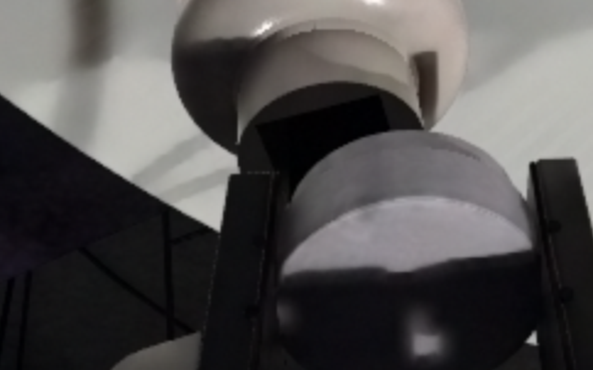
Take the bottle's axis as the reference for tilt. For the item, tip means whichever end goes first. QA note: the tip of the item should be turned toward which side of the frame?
Left
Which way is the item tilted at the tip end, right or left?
Right
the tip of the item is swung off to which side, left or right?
right
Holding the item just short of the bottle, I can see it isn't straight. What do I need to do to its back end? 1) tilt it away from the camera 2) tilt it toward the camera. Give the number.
1
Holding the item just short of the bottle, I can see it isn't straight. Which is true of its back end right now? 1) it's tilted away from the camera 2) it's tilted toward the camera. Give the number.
2
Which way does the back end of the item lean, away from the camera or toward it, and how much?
Toward the camera, 7 degrees.
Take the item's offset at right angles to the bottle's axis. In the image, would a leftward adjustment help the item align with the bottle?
Yes
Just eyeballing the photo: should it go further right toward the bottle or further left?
It should go further left.
